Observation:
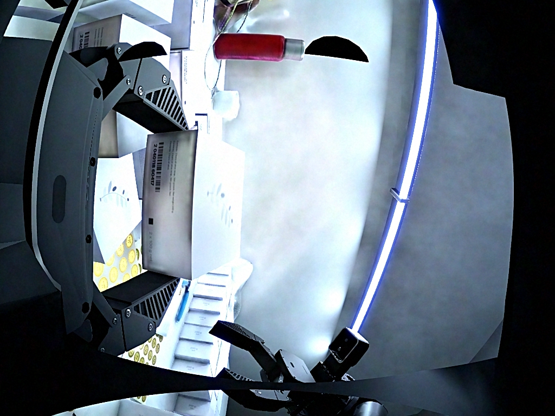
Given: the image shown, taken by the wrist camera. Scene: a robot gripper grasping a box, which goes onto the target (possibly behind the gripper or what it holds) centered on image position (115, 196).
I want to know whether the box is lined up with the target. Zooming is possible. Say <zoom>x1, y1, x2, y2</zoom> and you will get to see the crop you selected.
<zoom>0, 40, 270, 310</zoom>
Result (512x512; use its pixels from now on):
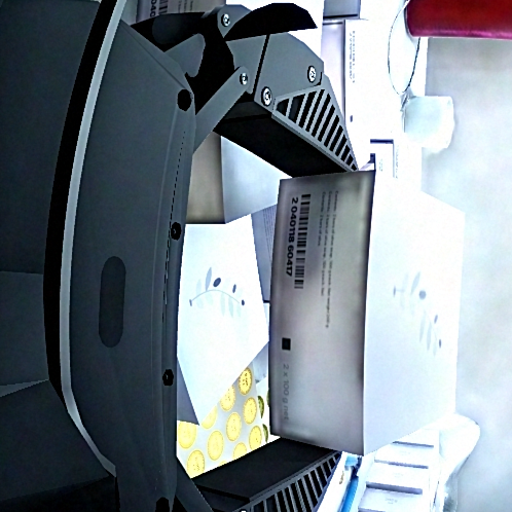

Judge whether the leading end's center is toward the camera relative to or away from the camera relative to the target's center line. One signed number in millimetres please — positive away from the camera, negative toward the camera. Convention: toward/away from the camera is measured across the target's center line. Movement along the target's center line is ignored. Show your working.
Leading end at (332, 307), target at (218, 297)
Gap along the axis ≈ 70.3 mm
Pushed straight on, it lands at (211, 297)
Its miss has a component of 7.5 px toward the camera
Scale that way ≈ 1.04 px/mm
Offset = 7.5 / 1.04 = 7.2 mm
=> -7.2

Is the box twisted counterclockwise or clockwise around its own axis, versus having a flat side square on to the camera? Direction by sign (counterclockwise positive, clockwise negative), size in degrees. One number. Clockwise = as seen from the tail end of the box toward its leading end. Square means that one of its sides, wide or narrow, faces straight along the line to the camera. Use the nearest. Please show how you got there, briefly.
Across its leading end, its midline runs from (331, 415) to (340, 199)
Square to the camera, that would run from (329, 416) to (342, 199)
So it's rolled about 2° counterclockwise
=> 2

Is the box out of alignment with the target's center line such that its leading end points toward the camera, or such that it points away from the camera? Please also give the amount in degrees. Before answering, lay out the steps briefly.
If it were straight, the box would be seen about 69° from end-on
It's seen about 54° from end-on
Its tail end leans 69 - 54 = 15° toward the camera, so its leading end points away from the camera
=> Away, 15°

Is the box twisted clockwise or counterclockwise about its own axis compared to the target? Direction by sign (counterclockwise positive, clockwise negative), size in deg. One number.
-26

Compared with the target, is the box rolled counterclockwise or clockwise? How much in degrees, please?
Clockwise, 26°
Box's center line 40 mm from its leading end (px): (407, 312)
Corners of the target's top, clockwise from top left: (147, 231), (248, 180), (269, 339), (199, 426)
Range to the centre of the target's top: 27.6 cm
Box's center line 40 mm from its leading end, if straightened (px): (415, 314)
